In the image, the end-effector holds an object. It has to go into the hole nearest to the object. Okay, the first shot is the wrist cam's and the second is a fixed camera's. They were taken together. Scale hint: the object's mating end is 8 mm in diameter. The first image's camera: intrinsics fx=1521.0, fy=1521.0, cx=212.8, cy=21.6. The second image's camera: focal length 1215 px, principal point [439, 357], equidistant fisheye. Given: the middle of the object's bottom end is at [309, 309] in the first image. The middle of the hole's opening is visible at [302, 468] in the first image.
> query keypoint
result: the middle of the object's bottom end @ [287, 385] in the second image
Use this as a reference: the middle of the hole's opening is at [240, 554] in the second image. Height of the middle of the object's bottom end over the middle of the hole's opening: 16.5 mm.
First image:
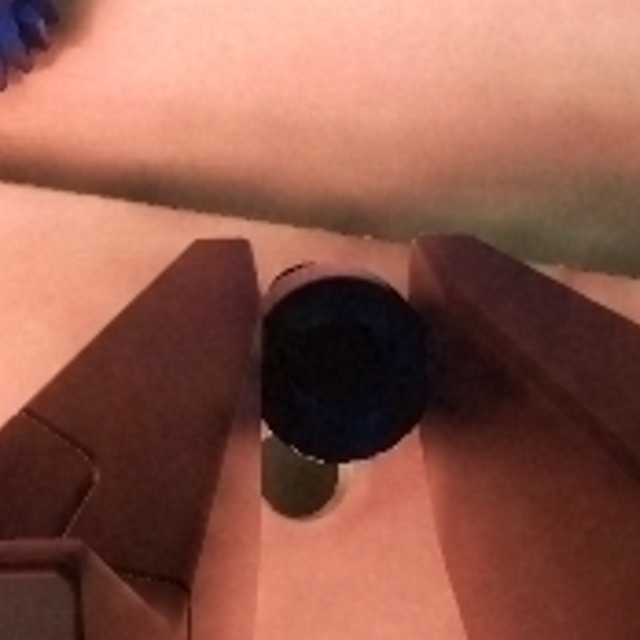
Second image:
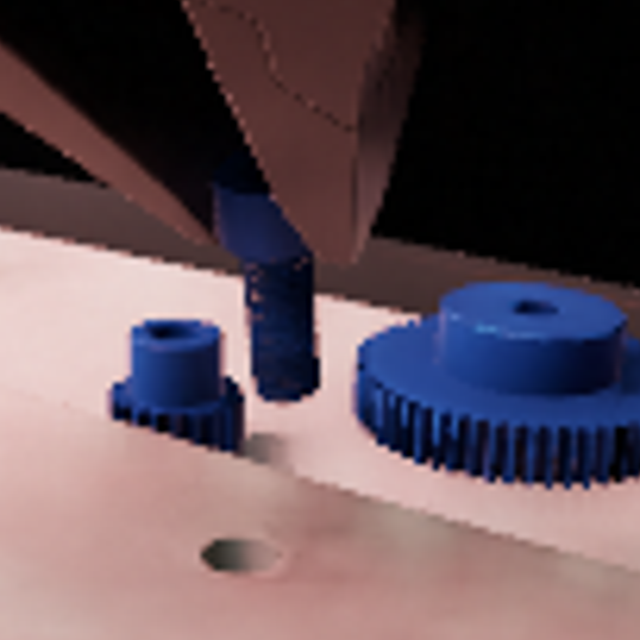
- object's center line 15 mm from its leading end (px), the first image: [325, 338]
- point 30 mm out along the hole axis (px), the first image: [326, 459]
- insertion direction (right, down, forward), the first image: [0.00, 0.30, 0.95]
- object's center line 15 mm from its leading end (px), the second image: [278, 274]
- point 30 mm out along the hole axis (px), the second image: [242, 302]
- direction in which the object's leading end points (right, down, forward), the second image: [0.00, 0.83, 0.55]
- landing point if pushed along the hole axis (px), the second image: [284, 510]
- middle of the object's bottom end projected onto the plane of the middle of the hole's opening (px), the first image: [298, 331]
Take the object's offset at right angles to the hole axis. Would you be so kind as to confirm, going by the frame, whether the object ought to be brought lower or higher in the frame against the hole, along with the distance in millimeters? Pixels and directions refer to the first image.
Lower, 12.6 mm
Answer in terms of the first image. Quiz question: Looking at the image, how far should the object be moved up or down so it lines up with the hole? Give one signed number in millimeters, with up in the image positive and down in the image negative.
-12.6 mm
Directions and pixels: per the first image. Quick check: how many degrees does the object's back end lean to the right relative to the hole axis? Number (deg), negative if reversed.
0.9
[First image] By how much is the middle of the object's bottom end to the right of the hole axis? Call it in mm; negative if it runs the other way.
-0.2
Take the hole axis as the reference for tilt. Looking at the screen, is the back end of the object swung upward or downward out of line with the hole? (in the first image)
downward
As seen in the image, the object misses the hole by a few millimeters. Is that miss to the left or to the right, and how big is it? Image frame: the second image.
To the right, 5.2 mm
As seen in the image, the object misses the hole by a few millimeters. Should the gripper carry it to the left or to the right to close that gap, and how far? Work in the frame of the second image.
To the left, 5.2 mm
